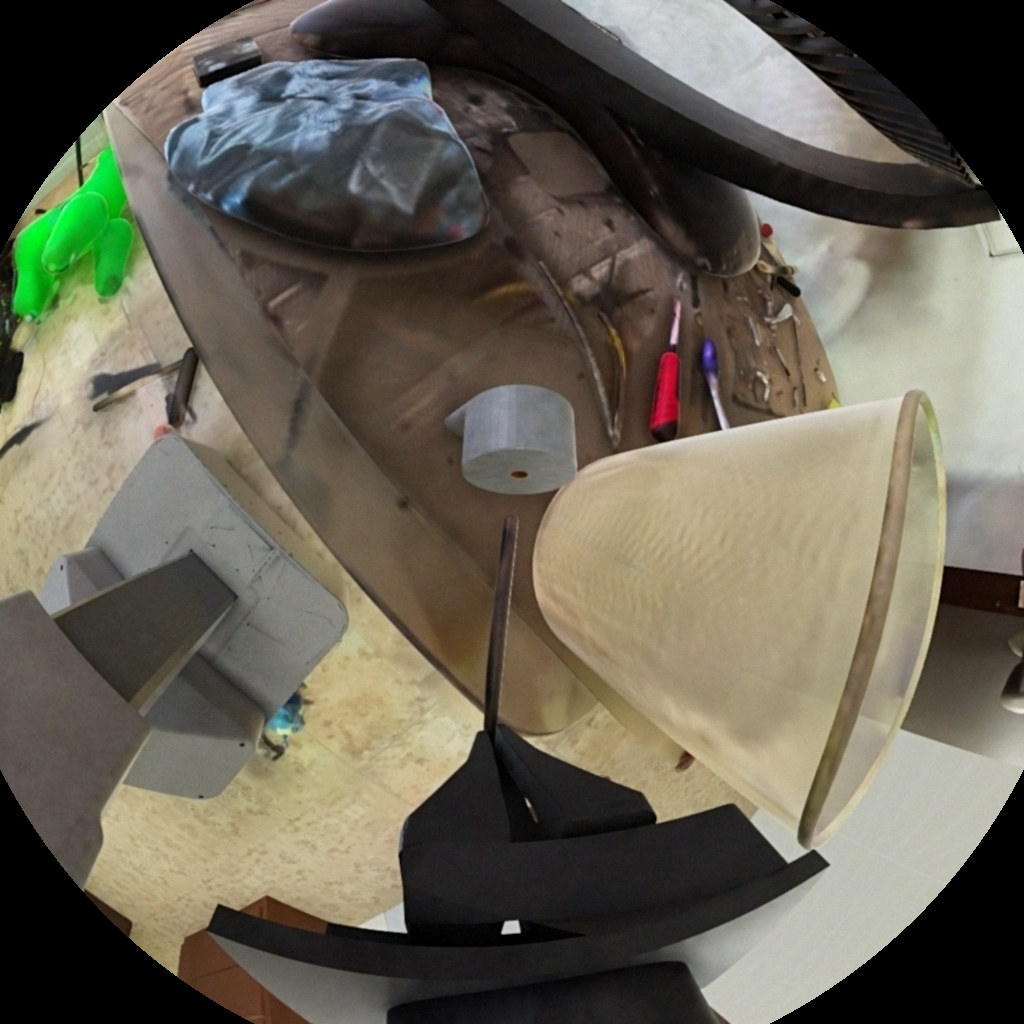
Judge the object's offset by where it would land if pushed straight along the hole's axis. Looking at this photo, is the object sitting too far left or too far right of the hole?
It's sitting too far left.
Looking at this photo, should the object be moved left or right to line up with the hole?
It should be moved right.
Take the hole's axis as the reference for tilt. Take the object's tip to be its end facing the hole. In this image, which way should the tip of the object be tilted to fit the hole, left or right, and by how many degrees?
Left, 5 degrees
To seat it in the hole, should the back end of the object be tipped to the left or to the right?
right
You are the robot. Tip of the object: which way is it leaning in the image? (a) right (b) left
a
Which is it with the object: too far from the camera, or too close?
Too close to the camera, 2 mm.
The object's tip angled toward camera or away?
toward
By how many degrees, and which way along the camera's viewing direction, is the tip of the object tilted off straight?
14° toward the camera
